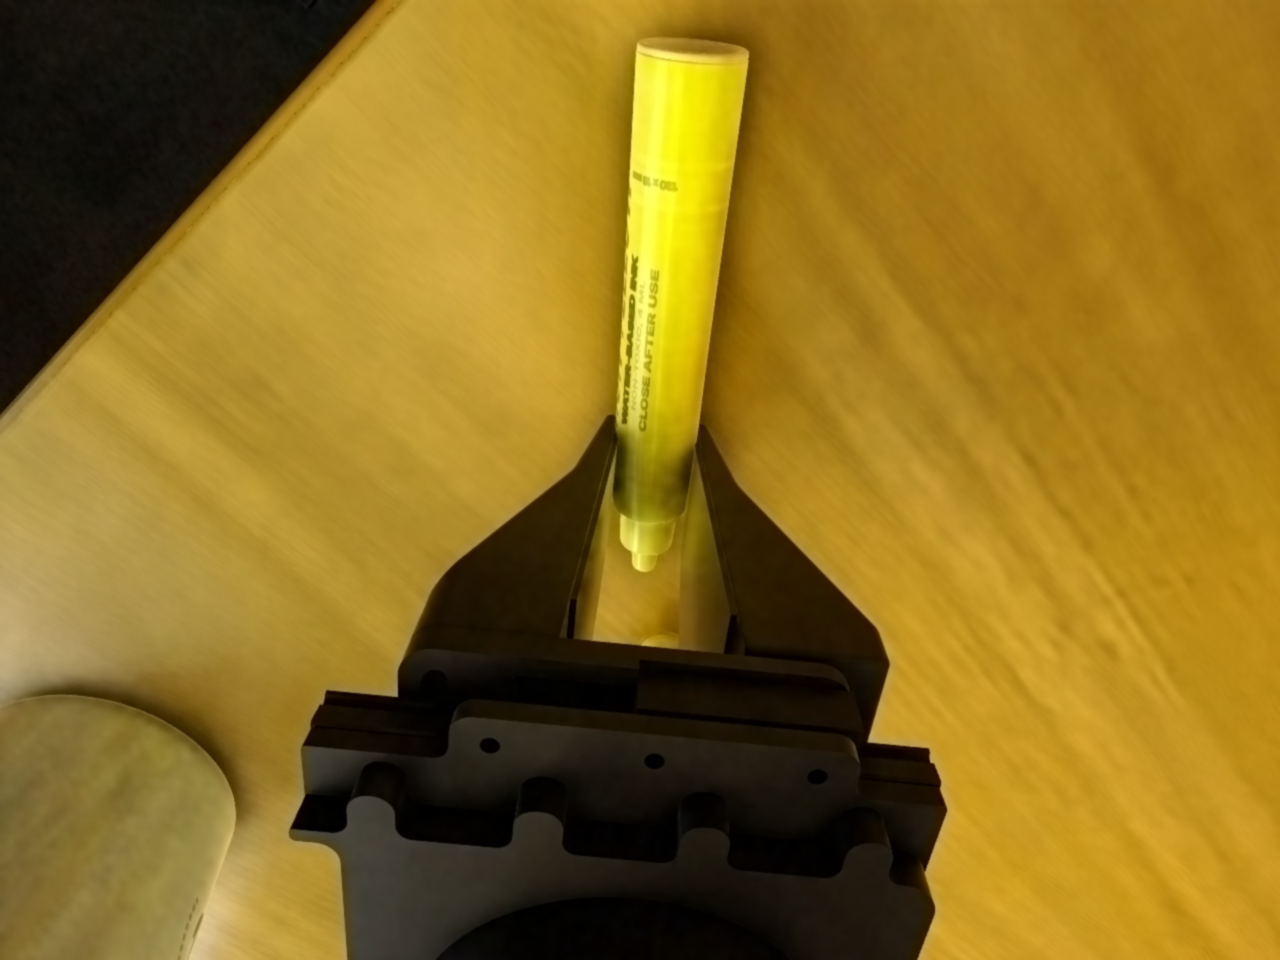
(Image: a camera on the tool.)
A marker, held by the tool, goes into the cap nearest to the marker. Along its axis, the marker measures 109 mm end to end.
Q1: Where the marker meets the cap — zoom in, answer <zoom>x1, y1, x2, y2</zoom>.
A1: <zoom>530, 440, 790, 700</zoom>
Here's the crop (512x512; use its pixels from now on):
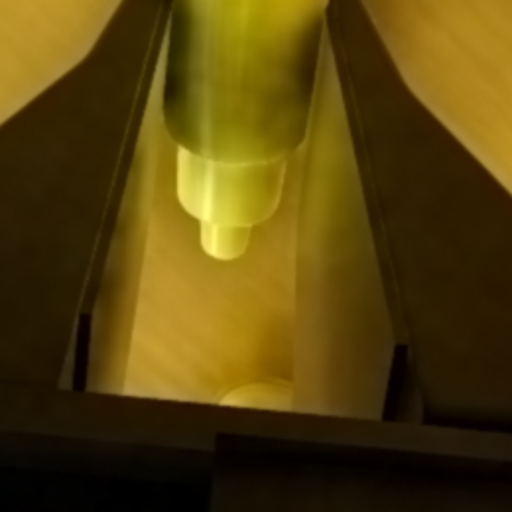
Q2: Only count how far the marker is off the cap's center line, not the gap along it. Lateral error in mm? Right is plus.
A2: -8 mm
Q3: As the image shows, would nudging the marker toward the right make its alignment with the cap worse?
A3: No
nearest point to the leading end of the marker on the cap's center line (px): (290, 255)
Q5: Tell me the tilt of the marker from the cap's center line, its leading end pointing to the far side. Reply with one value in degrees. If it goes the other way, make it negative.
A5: +1
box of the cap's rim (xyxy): [217, 384, 318, 454]
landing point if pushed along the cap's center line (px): (204, 422)
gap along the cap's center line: 26 mm
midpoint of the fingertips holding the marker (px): (250, 9)
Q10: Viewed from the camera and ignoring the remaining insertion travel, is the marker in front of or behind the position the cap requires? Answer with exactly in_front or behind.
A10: in_front
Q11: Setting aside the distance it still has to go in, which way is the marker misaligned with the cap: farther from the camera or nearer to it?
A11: Nearer
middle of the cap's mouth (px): (267, 418)
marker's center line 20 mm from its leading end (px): (235, 116)
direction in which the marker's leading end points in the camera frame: [-0.07, 0.84, 0.54]
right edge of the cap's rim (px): (318, 424)
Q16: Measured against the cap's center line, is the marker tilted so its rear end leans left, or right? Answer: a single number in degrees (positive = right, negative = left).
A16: -1
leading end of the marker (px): (222, 258)
